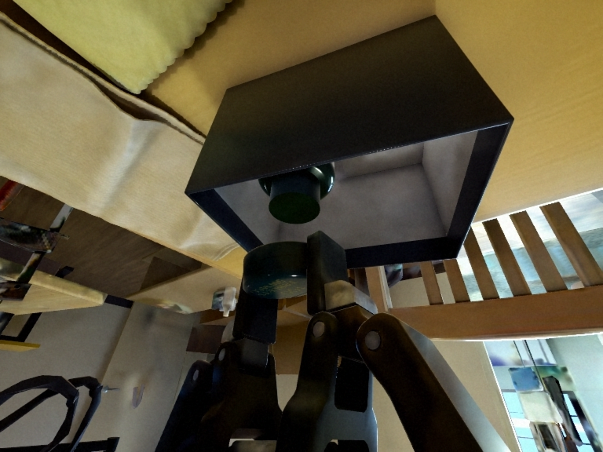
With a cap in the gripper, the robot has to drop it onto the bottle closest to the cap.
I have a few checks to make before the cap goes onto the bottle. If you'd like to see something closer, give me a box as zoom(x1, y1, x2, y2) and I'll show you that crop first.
zoom(250, 130, 420, 300)
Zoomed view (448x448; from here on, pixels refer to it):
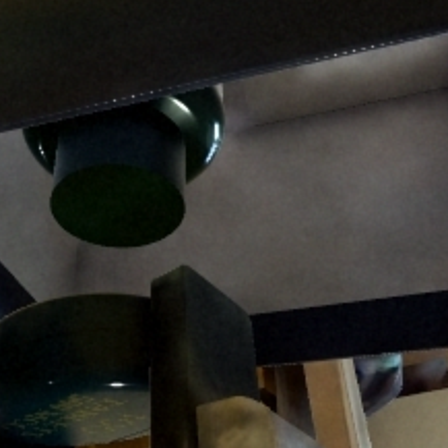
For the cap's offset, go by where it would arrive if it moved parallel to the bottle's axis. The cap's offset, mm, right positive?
-4 mm
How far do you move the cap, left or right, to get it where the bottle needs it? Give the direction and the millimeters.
4 mm right
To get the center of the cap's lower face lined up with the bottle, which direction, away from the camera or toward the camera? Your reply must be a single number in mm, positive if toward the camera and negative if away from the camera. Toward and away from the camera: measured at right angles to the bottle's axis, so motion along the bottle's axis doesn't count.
-5
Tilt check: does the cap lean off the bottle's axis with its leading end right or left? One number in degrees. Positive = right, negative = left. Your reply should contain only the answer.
-9
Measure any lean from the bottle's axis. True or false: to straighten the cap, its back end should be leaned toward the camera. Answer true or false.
true
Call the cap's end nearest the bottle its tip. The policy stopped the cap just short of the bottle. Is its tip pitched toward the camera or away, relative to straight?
Its tip is pitched toward the camera.
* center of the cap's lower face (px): [89, 337]
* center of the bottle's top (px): [117, 209]
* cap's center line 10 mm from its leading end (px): [93, 389]
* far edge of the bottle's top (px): [113, 248]
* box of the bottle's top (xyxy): [49, 164, 185, 247]
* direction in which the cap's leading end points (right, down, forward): [-0.11, -0.86, 0.49]
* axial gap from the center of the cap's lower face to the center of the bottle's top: 35 mm
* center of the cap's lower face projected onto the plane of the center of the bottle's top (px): [101, 193]
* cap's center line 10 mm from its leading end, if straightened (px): [85, 387]
